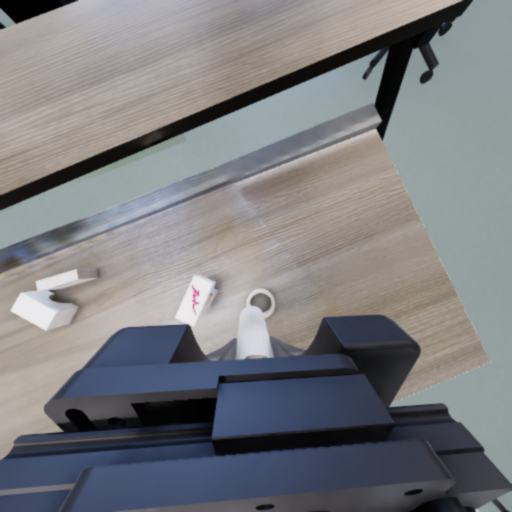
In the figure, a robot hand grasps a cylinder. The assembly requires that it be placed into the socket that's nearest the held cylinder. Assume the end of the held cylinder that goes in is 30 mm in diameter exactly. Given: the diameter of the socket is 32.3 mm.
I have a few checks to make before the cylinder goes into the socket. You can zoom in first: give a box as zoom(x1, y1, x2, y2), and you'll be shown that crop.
zoom(200, 260, 310, 370)
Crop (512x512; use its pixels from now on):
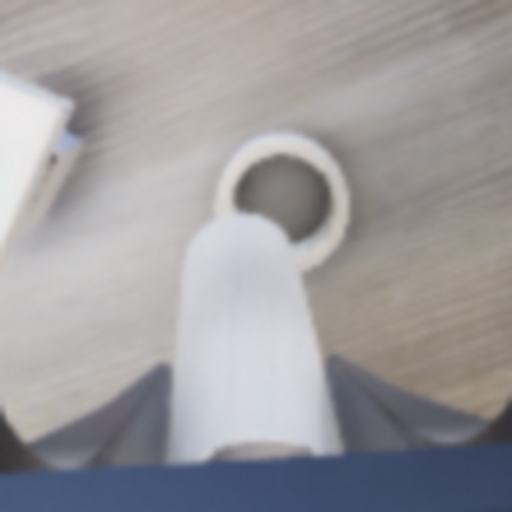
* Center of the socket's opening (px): (282, 206)
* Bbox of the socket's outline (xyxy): [229, 153, 335, 260]
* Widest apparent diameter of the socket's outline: 108 px
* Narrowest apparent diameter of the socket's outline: 105 px
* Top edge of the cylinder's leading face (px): (241, 213)
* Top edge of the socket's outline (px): (282, 152)
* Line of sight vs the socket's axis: 12°
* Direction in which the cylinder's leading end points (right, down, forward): [-0.05, -0.05, 1.00]

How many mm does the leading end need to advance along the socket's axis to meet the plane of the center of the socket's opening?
Can't tell exactly when looking along the axis: about 24 to 50 mm. A side view would help.
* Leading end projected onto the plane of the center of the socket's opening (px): (245, 232)
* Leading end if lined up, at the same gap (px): (284, 237)
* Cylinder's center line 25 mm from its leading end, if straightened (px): (235, 300)

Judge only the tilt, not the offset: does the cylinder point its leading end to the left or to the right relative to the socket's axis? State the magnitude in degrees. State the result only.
4° left

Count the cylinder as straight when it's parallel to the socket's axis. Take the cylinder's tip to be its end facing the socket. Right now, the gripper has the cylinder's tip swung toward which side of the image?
Left

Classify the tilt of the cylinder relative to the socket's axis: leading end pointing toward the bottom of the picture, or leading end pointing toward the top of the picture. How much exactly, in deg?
7° up

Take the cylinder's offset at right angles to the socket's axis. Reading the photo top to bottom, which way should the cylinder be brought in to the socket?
Toward the top

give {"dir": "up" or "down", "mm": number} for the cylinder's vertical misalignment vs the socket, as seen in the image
{"dir": "down", "mm": 8.1}
